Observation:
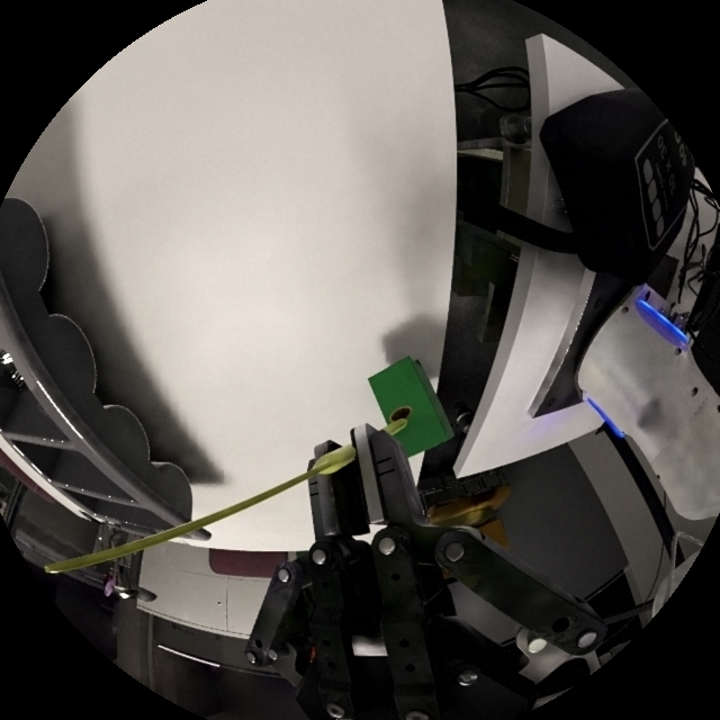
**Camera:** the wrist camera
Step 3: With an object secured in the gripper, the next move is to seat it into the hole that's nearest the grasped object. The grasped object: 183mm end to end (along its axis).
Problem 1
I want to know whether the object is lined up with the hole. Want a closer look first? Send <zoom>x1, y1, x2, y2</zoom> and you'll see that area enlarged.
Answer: <zoom>340, 350, 460, 470</zoom>
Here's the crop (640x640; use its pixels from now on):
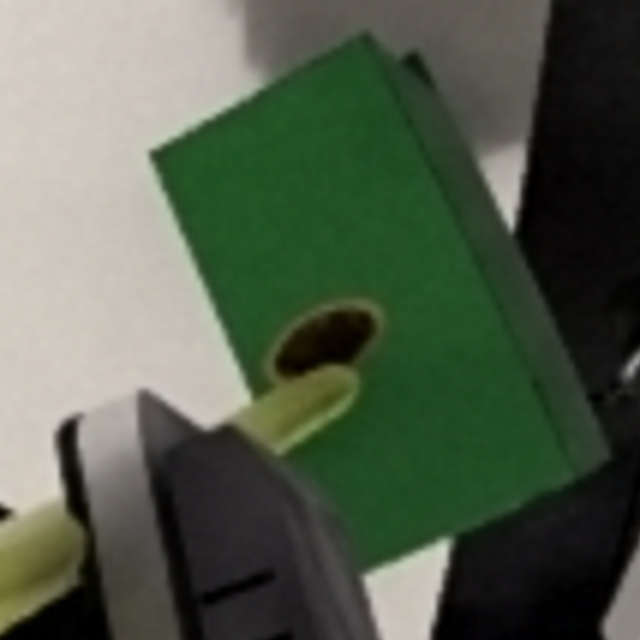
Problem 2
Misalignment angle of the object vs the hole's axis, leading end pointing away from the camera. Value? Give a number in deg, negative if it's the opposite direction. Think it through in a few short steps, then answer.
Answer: Leading end at [322, 394]
50 mm back along its center line: [200, 464]
If it were straight, that would be at [173, 398]
The difference has a component of 28.4 px closer to the camera
At about 9.77 px/mm, that's 28.4 / 9.77 = 2.9 mm
Its rear end leans asin(2.9 / 50) = 3° that way, so its leading end points farther from the camera
So: 3
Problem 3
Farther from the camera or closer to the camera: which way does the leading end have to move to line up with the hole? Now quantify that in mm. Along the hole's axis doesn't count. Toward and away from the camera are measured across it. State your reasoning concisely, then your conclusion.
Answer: Leading end at [322, 394], hole at [324, 344]
Gap along the axis ≈ 18.7 mm
Pushed straight in, it lands at [359, 392]
Its miss has a component of 37.4 px closer to the camera
Scale that way ≈ 6.82 px/mm
Offset = 37.4 / 6.82 = 5.5 mm
So: Farther, 5.5 mm
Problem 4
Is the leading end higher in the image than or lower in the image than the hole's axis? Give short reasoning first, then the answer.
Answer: Leading end at [322, 394], hole at [324, 344]
Gap along the axis ≈ 18.7 mm
Pushed straight in, it lands at [359, 392]
Its miss has a component of 47.3 px down in the image
Scale that way ≈ 7.06 px/mm
Offset = 47.3 / 7.06 = 6.7 mm
So: Lower
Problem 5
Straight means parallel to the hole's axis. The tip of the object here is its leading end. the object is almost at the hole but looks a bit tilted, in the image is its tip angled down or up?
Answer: its tip is angled up.
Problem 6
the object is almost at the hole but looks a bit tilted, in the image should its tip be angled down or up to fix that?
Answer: its tip should be angled down.
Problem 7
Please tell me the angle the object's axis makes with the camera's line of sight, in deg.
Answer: 15°
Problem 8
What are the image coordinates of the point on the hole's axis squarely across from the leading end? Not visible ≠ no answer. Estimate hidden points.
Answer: [283, 341]
